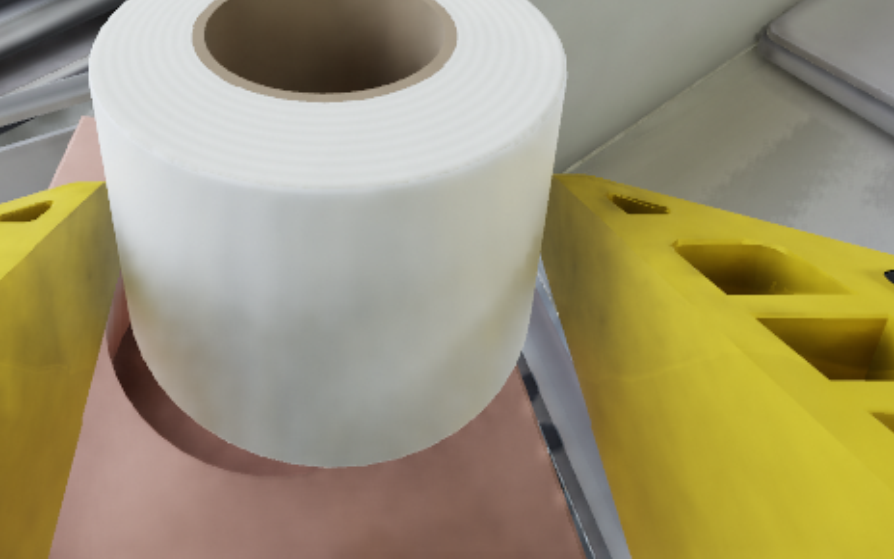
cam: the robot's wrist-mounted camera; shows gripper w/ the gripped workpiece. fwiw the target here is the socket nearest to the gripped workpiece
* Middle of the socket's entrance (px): (270, 290)
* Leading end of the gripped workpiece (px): (326, 248)
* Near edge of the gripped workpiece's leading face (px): (307, 469)
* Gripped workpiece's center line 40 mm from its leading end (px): (323, 36)
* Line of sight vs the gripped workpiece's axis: 43°
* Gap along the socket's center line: 28.1 mm
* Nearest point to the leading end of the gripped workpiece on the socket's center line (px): (283, 182)
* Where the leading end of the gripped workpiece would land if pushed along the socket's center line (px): (308, 362)
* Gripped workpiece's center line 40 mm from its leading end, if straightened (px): (358, 38)
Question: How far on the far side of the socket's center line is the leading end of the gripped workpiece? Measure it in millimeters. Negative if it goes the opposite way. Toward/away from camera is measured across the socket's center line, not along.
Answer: -13.3
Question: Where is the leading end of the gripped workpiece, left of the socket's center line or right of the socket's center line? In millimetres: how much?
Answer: Right, 8.9 mm
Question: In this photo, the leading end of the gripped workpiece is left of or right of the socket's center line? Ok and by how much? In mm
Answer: Right, 8.9 mm
